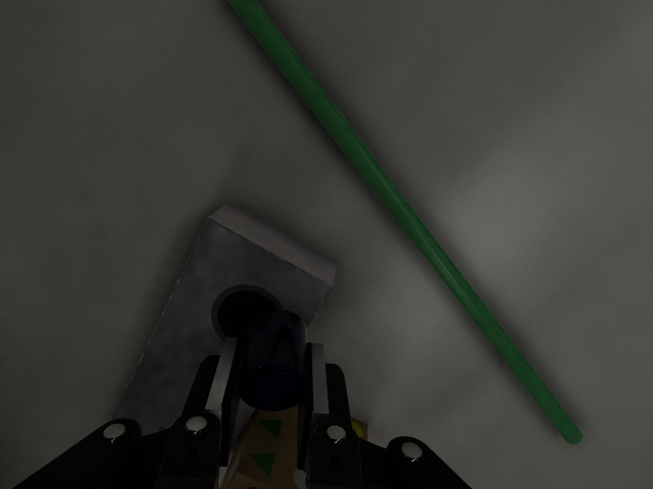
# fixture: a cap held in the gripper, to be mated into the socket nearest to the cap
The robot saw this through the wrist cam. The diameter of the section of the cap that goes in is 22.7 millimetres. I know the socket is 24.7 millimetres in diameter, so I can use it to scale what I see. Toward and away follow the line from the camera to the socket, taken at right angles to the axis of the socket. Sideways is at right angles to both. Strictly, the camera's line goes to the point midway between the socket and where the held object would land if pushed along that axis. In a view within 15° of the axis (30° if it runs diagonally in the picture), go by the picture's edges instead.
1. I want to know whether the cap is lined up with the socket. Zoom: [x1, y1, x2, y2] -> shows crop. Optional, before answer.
[160, 270, 350, 460]
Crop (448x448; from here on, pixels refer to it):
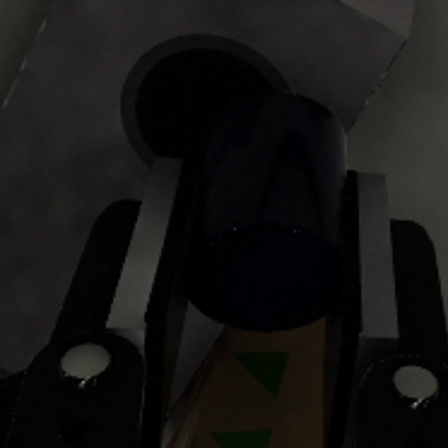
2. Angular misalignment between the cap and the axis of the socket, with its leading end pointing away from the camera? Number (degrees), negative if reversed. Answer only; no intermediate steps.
-11
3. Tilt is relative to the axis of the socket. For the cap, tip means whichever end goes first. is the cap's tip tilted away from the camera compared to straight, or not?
no
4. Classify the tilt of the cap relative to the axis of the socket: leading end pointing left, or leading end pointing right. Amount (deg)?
left, 14°
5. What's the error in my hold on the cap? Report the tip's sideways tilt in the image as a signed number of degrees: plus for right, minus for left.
-14°
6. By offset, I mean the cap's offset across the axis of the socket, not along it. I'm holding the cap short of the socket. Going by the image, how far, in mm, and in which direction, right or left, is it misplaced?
11 mm, right
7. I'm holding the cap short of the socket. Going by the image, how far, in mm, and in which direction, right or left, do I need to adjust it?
11 mm, left
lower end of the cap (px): [275, 142]
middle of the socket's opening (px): [208, 116]
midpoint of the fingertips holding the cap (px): [272, 216]
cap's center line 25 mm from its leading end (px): [267, 274]
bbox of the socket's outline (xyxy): [135, 48, 282, 181]
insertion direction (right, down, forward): [0.09, -0.31, 0.95]
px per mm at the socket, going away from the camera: 5.3
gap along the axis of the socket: 7 mm
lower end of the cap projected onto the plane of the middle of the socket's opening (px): [283, 122]
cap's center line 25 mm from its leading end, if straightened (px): [238, 237]
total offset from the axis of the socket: 12 mm
